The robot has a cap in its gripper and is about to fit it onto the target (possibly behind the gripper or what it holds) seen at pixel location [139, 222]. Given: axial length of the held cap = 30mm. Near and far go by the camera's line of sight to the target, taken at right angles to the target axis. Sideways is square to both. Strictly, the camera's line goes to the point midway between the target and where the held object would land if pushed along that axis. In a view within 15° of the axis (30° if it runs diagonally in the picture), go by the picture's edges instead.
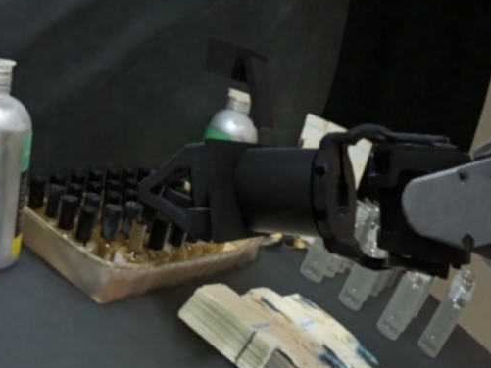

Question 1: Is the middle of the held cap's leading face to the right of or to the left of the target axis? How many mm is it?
2.2 mm right
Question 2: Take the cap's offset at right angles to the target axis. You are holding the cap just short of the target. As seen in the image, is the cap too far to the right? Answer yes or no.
Yes
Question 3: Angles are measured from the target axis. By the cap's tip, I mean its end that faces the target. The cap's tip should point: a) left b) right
b
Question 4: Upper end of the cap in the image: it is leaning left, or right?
right
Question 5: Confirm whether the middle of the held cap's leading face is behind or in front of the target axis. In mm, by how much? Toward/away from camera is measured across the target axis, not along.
Unclear from this view: probably between 10.0 mm in front and 0.0 mm. A closer look or another angle would help.
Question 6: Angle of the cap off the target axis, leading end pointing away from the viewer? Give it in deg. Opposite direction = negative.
5
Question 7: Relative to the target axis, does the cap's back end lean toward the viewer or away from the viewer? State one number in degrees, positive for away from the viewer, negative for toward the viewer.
-5
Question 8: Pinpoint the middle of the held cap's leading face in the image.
(147, 204)
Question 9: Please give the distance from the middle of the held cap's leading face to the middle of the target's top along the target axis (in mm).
18.9
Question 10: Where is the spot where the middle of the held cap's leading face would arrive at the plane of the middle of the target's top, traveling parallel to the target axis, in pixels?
(142, 224)
